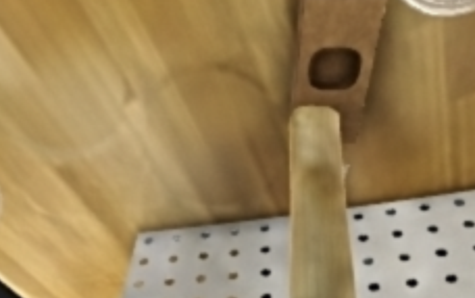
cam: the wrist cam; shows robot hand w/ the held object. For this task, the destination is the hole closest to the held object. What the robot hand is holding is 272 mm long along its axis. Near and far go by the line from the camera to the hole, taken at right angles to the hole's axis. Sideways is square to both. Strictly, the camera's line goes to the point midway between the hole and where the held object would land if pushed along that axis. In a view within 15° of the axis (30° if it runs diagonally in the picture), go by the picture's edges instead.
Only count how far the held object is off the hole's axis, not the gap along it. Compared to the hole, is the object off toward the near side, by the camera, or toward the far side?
Toward the far side, 8.8 mm.
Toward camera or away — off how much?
8.8 mm away from the camera.
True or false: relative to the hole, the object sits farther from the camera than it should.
True
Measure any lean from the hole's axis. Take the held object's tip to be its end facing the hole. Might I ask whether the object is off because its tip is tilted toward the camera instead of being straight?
Yes
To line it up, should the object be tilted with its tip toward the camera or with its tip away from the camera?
Tilt it 9° with its tip away from the camera.
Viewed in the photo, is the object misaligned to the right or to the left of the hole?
Left
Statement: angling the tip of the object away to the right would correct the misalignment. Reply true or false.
false
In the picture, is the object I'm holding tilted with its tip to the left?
No
